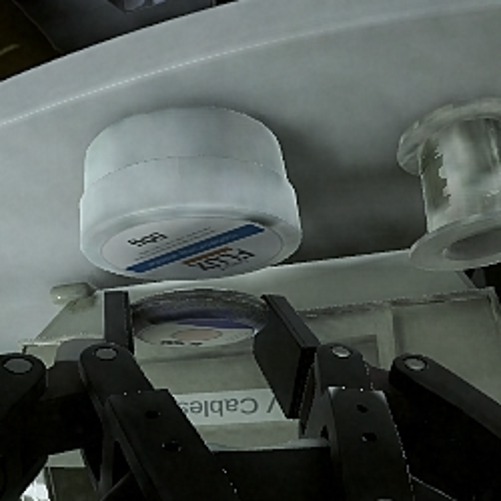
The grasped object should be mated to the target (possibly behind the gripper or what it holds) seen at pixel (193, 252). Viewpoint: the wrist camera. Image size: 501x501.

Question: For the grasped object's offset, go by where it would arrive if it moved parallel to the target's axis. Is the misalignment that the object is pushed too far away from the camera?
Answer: Yes

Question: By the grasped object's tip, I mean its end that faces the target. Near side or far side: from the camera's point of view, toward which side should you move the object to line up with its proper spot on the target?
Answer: Near side

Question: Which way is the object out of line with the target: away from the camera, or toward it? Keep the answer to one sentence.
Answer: It is out of line away from the camera.

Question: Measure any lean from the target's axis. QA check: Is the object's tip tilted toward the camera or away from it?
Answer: The tip is tilted 2.2° away from the camera.

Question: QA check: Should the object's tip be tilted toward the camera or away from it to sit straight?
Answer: The tip should be tilted 2.2° toward the camera.
